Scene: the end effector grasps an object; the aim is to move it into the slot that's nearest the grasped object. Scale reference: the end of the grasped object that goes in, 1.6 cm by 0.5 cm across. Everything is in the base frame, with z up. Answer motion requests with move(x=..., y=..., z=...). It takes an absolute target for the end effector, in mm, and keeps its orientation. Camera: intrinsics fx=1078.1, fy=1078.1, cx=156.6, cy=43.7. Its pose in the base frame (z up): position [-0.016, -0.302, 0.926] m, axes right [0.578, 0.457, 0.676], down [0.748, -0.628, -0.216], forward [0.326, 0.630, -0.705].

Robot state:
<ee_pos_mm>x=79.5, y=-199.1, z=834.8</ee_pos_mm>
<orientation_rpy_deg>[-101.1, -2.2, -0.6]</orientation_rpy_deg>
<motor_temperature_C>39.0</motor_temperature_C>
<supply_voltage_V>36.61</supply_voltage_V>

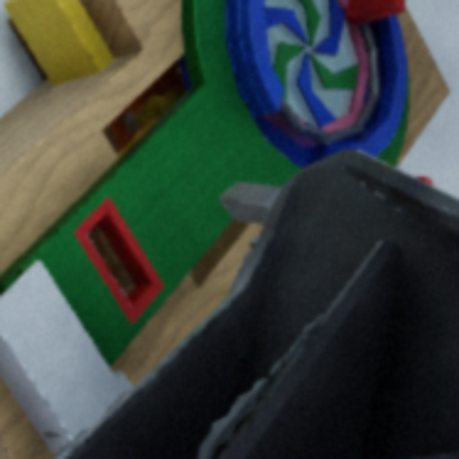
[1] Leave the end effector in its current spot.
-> move(x=79.5, y=-199.1, z=834.8)
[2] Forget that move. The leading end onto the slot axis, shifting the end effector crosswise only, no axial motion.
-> move(x=80.8, y=-203.9, z=834.8)
